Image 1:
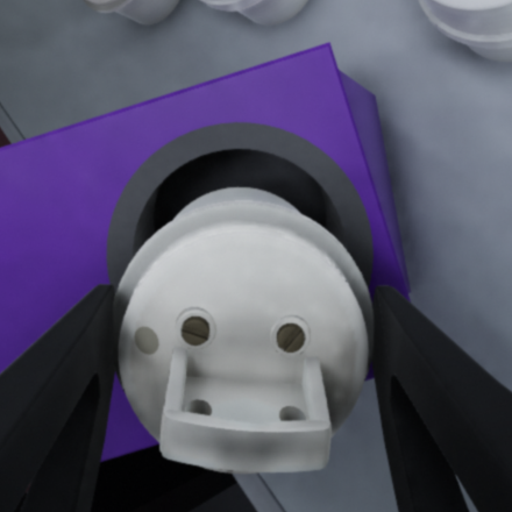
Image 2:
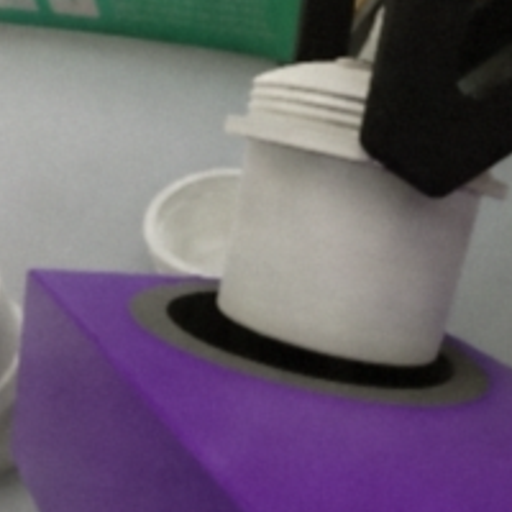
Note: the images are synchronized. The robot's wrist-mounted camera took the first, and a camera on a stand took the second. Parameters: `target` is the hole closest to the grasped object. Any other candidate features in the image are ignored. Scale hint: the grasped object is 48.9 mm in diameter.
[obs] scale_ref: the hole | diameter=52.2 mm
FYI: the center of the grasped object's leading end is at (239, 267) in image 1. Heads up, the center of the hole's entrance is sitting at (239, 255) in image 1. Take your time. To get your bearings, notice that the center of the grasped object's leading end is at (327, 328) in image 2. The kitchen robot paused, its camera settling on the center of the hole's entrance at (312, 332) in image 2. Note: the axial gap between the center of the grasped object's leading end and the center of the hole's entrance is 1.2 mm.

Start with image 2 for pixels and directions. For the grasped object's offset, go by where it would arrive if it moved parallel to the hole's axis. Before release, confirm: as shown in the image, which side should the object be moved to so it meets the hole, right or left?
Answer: Left
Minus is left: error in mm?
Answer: 2.5 mm
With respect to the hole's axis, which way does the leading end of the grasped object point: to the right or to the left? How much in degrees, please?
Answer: Left, 1°
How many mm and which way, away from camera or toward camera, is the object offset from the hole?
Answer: 0.8 mm away from the camera.
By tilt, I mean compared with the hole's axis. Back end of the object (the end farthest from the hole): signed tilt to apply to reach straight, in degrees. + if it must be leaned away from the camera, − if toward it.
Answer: -2°
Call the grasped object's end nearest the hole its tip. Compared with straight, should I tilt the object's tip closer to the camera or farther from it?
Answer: Farther from the camera.
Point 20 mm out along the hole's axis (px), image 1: (239, 286)
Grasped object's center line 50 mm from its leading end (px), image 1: (245, 390)
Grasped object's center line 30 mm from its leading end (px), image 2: (365, 163)
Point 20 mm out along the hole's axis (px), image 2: (335, 223)
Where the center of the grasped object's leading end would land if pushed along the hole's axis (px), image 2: (325, 334)
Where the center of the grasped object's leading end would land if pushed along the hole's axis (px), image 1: (239, 265)
